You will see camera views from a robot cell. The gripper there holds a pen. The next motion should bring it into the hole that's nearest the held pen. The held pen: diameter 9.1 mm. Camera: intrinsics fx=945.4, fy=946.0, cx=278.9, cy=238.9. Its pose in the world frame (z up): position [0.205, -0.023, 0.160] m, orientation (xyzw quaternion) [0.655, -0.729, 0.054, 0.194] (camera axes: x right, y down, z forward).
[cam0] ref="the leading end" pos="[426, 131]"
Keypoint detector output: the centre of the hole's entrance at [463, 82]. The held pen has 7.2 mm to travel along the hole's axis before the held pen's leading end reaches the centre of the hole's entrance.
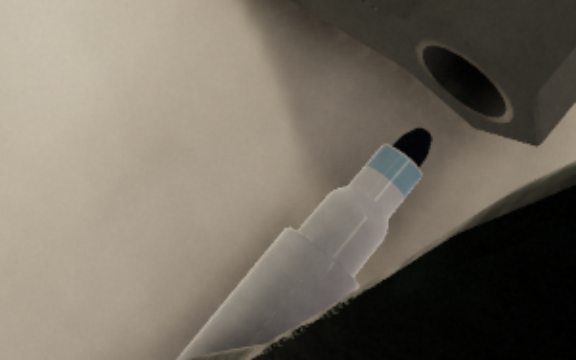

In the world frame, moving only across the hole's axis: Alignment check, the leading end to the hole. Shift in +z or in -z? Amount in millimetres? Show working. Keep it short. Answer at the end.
Move right ≈ -0.3 mm, along [-0.67, -0.61, 0.42]
Move away from the camera ≈ 2.5 mm, along [-0.31, -0.29, -0.91]
z: -0.3 × 0.42 + 2.5 × -0.91 = -2.4 mm
So: -z, 2.4 mm
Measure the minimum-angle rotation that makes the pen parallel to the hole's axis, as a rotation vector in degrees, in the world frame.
[0, 0, 0]
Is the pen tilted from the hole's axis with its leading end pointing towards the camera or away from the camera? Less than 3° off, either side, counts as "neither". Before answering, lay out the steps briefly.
If it were straight, the pen would be seen about 73° from end-on
It's seen about 74° from end-on
Its back end leans 74 - 73 = 1° away from the camera, so its leading end points towards the camera
So: neither
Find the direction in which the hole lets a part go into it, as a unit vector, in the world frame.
[0.68, -0.74, 0.00]
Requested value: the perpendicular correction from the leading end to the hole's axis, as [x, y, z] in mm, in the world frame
[-0.6, -0.5, -2.4]
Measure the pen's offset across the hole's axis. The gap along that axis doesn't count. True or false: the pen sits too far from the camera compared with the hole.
False
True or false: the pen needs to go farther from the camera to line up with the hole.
True
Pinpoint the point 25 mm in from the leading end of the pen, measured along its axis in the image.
[264, 327]
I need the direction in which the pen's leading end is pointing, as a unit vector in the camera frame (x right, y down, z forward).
[0.64, -0.76, 0.10]
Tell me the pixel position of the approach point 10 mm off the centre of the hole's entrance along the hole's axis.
[401, 155]
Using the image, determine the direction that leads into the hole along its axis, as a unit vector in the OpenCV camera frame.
[0.64, -0.76, 0.10]
